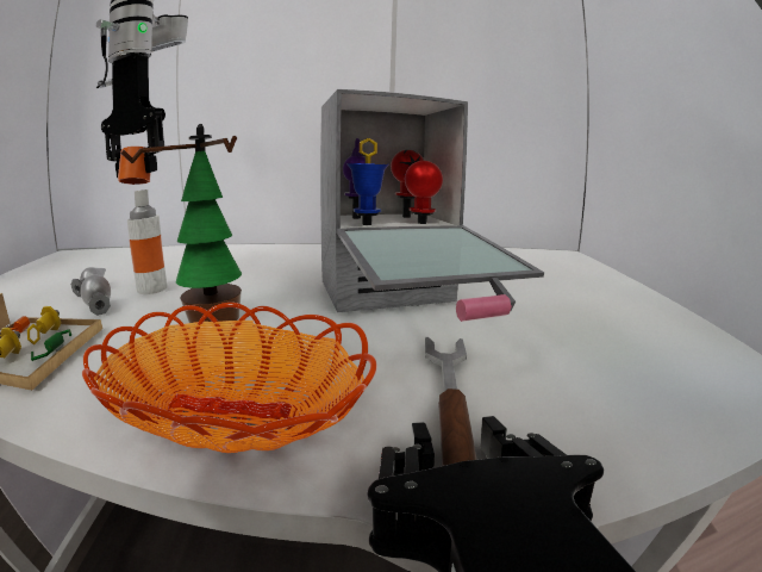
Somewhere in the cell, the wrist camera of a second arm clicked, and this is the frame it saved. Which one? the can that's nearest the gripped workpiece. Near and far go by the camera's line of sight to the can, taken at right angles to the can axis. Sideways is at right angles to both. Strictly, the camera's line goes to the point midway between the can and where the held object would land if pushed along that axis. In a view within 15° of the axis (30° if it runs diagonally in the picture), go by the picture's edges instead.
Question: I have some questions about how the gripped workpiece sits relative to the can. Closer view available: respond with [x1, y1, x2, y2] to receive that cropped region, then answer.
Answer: [100, 130, 220, 250]
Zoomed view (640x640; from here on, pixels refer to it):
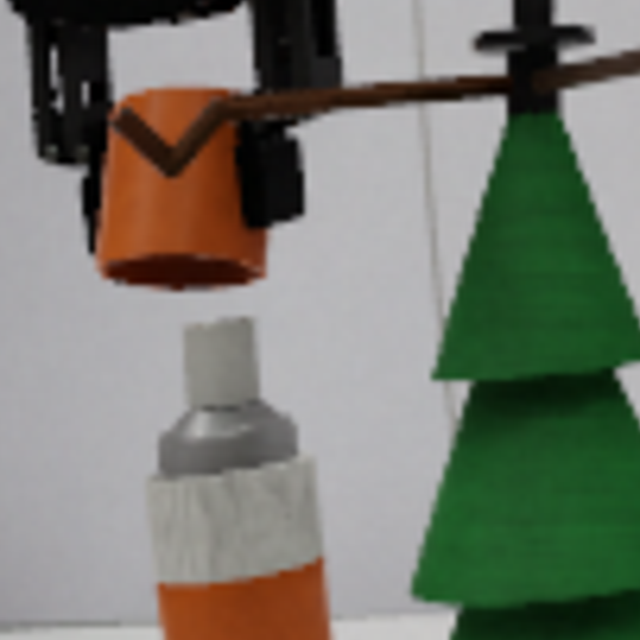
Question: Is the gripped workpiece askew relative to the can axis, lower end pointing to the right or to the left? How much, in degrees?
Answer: 8 deg left
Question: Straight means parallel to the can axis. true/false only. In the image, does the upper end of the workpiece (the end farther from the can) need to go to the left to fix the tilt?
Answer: true
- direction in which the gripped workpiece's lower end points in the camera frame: [-0.01, 1.00, 0.07]
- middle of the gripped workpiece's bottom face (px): [181, 273]
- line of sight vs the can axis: 88 deg
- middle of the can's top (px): [218, 321]
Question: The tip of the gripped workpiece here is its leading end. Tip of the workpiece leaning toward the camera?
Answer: Yes
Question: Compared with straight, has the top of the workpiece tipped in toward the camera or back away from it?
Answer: It has tipped 12 degrees back away from the camera.
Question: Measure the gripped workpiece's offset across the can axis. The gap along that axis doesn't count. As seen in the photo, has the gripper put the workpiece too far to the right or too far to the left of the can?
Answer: It has put it too far to the left.
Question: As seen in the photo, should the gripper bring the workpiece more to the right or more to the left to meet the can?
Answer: It should bring it more to the right.
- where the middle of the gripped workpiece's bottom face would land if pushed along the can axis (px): [184, 325]
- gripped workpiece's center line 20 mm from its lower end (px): [188, 191]
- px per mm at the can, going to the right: 4.1
